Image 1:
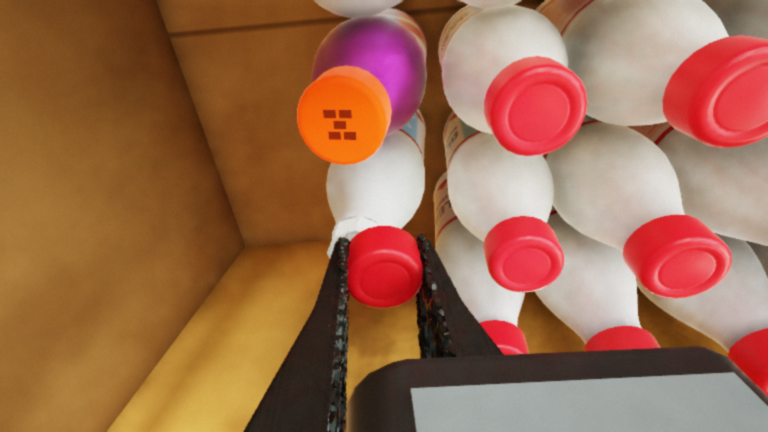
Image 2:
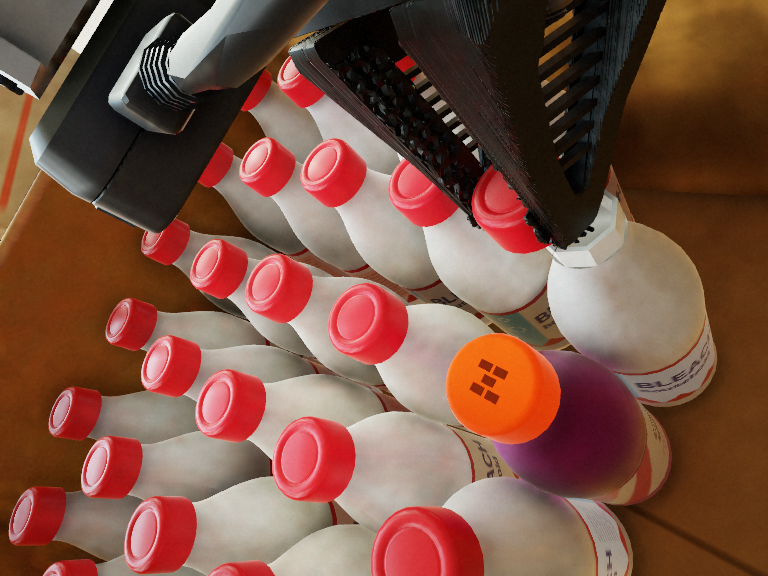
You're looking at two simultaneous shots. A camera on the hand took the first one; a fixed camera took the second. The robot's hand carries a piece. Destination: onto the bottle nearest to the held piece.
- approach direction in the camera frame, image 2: [0.57, 0.37, 0.74]
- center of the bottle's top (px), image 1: [356, 255]
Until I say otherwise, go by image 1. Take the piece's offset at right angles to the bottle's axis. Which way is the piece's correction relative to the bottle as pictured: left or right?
Left
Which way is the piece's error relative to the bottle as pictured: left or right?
Right
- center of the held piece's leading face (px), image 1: [382, 256]
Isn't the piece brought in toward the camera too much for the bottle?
Yes
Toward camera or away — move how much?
5 mm away from the camera.
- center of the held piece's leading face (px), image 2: [534, 211]
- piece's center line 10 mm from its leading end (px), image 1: [384, 273]
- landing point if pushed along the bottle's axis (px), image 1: [383, 251]
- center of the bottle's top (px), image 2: [575, 217]
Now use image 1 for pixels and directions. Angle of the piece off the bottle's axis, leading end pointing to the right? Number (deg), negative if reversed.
-9.7
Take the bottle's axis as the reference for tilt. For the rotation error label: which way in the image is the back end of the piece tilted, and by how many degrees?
Right, 9.7°
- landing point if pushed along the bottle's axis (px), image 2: [538, 216]
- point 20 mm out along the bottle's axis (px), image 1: [346, 289]
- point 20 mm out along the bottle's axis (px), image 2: [554, 181]
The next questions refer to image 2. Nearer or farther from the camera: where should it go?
nearer
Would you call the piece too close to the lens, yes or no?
No
